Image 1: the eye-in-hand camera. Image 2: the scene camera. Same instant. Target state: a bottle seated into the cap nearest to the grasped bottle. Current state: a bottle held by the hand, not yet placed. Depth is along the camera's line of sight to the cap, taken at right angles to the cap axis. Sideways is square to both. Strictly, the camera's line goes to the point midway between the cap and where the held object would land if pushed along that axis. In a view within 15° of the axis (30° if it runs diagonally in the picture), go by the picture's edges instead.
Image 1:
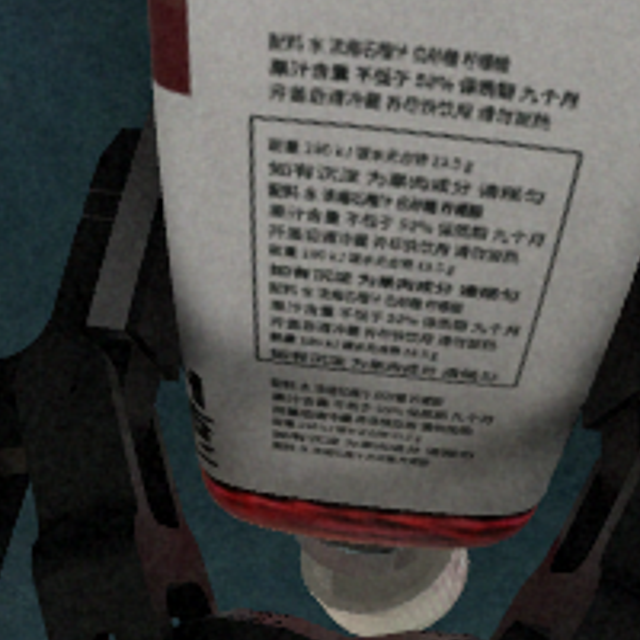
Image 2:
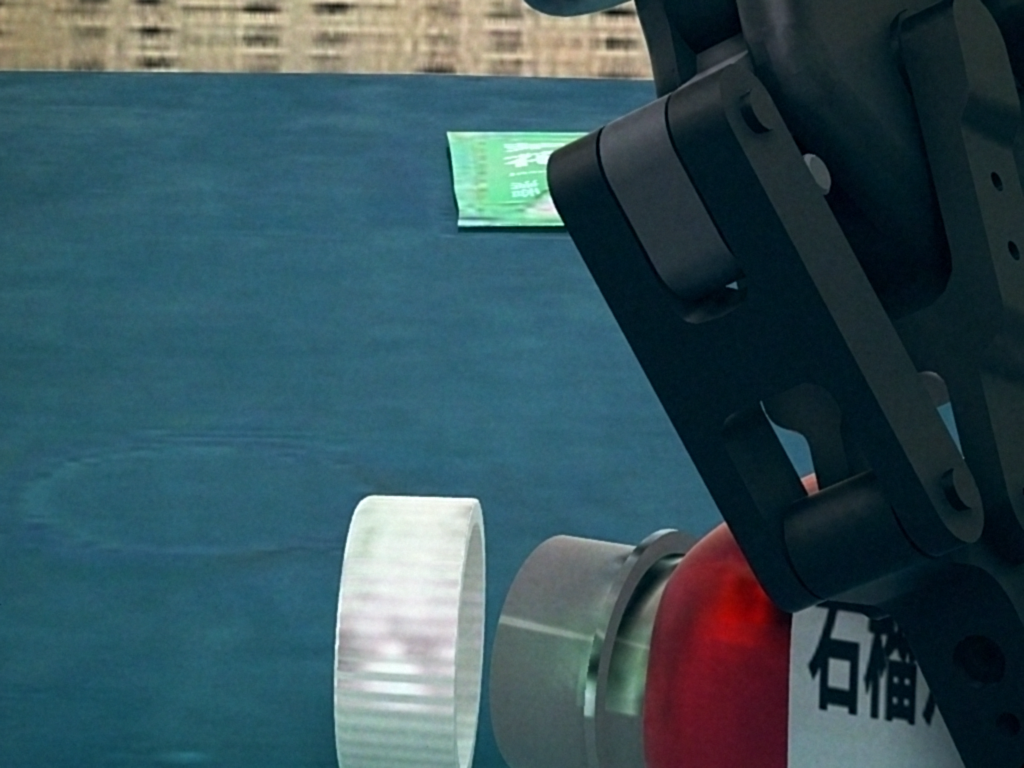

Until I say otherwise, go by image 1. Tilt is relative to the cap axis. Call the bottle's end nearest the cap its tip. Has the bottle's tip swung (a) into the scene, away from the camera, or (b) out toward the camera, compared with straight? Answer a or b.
a
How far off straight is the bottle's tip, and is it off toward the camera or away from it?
13°, away from the camera
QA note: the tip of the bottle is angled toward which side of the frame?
Left
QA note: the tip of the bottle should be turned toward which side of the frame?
Right
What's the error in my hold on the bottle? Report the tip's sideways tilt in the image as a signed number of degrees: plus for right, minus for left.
-19°
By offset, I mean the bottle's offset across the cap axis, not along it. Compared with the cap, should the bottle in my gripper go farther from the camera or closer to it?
It should go closer to the camera.
